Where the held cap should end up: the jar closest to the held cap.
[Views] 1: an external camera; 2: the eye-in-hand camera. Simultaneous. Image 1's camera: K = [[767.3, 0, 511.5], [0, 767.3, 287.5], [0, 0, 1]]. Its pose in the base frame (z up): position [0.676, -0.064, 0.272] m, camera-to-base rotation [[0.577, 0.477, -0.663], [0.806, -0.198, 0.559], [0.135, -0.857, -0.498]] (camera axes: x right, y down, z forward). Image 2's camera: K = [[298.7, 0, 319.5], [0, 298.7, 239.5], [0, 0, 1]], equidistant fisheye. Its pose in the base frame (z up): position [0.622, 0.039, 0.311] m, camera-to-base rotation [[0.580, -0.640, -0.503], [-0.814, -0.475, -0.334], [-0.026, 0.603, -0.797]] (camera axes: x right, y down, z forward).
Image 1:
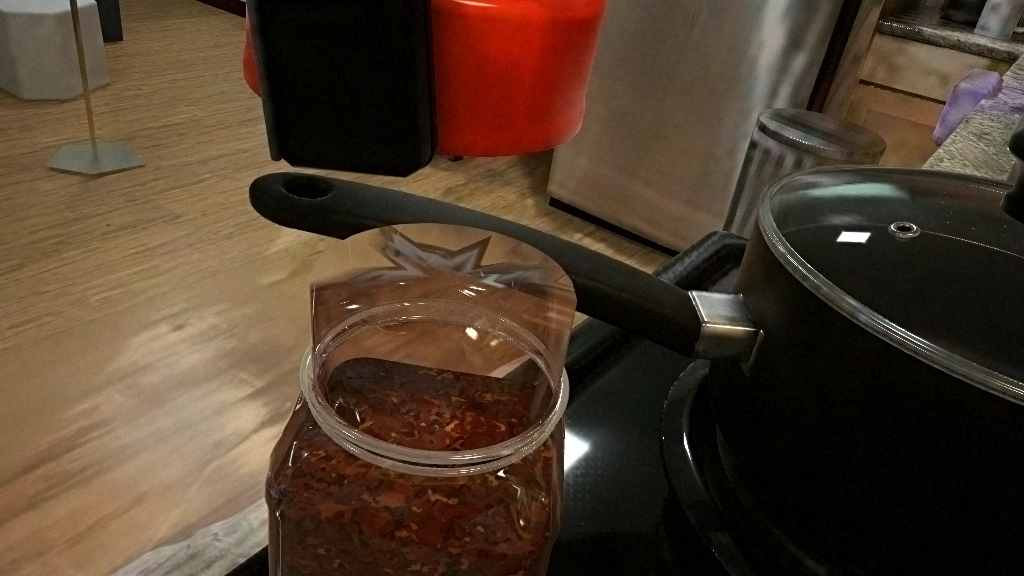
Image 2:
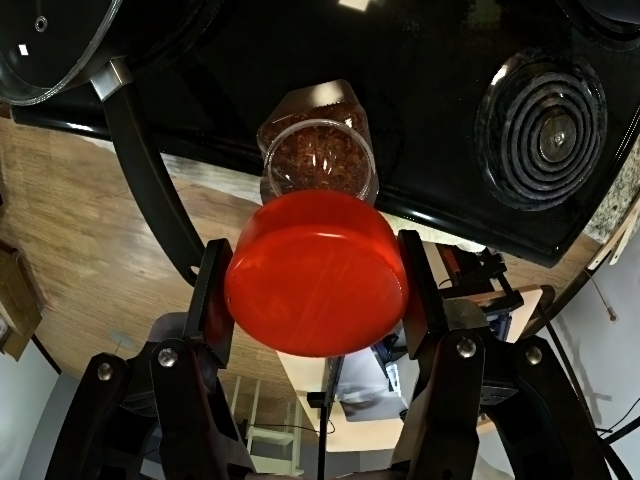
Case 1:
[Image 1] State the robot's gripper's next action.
Tilt the held cap's rear end 2° left, pivoting on its leading end. Shift the held cap 8.0 mm right and 2.4 mm closer to the camera. Then guide it straight on.
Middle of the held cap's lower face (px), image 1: (419, 91)
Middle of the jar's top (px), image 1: (446, 280)
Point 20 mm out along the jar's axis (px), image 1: (457, 183)
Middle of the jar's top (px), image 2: (317, 193)
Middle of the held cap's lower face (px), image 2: (316, 262)
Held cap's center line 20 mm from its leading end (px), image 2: (314, 305)
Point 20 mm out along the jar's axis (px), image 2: (316, 219)
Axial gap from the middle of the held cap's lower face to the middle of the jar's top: 34.8 mm
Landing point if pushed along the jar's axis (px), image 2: (319, 210)
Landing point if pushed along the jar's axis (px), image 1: (405, 270)
